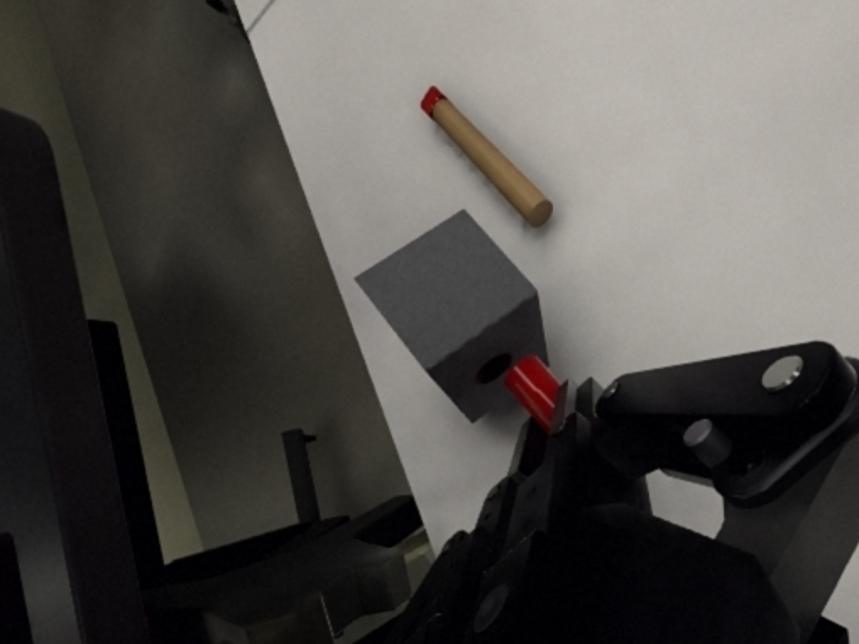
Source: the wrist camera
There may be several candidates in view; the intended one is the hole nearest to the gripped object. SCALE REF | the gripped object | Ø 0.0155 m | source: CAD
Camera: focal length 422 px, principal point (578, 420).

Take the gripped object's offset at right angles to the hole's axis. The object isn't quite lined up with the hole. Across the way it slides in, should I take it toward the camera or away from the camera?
away

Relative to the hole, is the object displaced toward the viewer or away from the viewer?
Toward the viewer

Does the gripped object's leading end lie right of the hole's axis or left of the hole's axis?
right

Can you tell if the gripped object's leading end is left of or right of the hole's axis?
right

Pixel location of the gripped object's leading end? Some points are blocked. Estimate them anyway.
(520, 370)

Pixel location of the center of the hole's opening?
(494, 369)

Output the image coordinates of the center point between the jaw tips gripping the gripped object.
(566, 418)

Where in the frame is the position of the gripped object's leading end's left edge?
(504, 383)

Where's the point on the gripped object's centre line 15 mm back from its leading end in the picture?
(546, 400)

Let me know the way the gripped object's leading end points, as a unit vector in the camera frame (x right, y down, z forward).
[-0.64, -0.75, 0.16]

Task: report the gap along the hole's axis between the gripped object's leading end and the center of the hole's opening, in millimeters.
8.0 mm

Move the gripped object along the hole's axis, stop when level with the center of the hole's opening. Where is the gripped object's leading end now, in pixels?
(507, 354)
